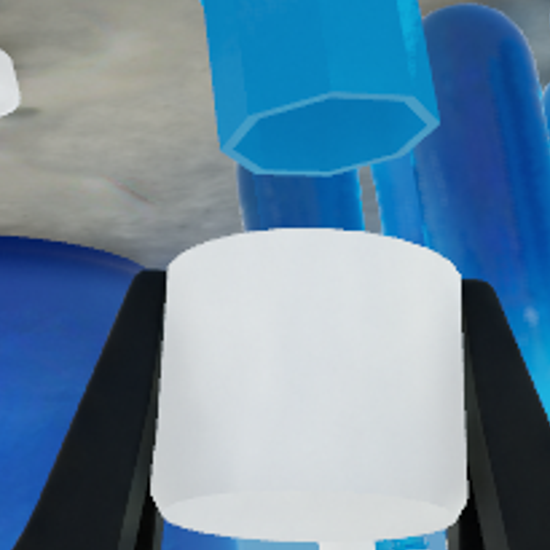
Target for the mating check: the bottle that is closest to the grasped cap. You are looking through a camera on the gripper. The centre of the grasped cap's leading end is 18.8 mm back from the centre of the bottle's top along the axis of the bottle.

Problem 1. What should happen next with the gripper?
Swing the grasped cap's back end 8° right and 4° to the far side, pivoting on its leading end. Move the grasped cap 4.1 mm right and 7.0 mm to the far side. Then guide it straight on.
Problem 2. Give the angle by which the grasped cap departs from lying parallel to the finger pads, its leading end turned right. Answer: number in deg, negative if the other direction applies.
0
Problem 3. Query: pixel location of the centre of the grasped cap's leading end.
(313, 283)
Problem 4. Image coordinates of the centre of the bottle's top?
(330, 137)
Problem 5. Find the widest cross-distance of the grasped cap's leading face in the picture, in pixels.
295
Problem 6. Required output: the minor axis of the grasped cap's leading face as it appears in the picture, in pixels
100
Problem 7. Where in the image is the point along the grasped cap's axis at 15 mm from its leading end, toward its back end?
(310, 426)
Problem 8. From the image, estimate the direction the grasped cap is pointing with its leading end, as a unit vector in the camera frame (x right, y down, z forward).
[0.02, -0.90, 0.44]
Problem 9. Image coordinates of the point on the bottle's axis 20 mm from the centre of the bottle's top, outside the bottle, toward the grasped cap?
(355, 305)
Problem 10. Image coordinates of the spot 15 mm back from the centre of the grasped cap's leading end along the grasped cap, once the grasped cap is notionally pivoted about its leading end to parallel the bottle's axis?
(332, 426)
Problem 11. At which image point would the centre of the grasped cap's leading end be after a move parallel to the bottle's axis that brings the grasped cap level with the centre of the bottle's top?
(290, 119)
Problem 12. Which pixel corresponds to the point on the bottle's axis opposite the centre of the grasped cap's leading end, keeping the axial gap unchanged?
(353, 294)
